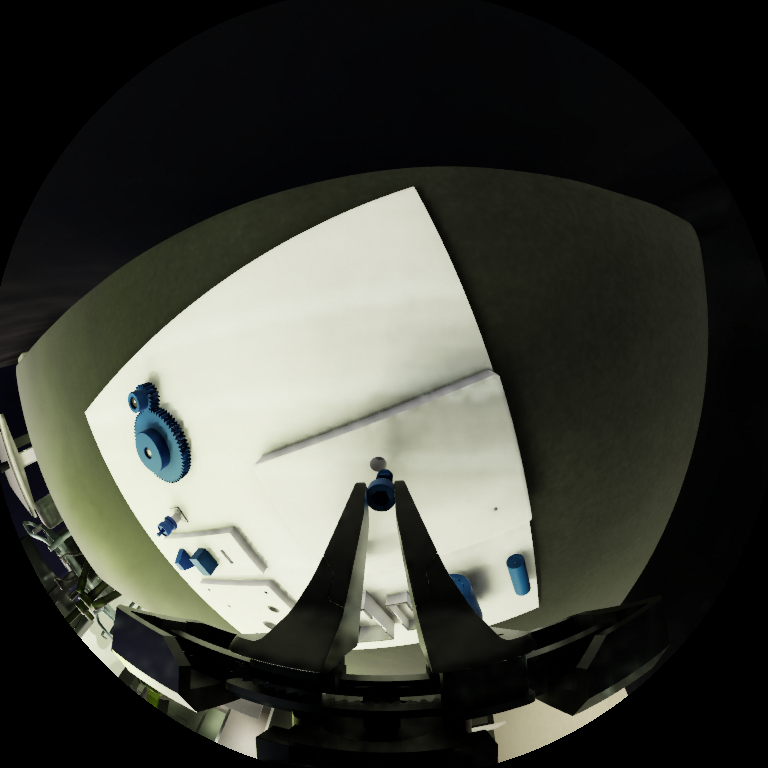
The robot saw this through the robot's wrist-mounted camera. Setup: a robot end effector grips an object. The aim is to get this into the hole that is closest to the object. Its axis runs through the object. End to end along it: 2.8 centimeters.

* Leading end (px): (384, 476)
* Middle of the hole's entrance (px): (378, 464)
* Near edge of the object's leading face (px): (385, 468)
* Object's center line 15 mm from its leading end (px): (382, 486)
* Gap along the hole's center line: 9.7 mm
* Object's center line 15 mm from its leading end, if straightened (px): (383, 492)
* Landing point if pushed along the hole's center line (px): (385, 467)

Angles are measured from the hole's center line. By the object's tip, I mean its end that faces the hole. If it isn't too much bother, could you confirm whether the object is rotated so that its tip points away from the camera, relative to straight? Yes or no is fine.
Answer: Yes

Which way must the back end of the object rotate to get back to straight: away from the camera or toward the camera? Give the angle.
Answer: Away from the camera, 12°

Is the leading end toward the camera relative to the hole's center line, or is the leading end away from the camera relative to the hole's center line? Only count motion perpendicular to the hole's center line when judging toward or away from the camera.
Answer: Away
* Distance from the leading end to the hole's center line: 4.2 mm
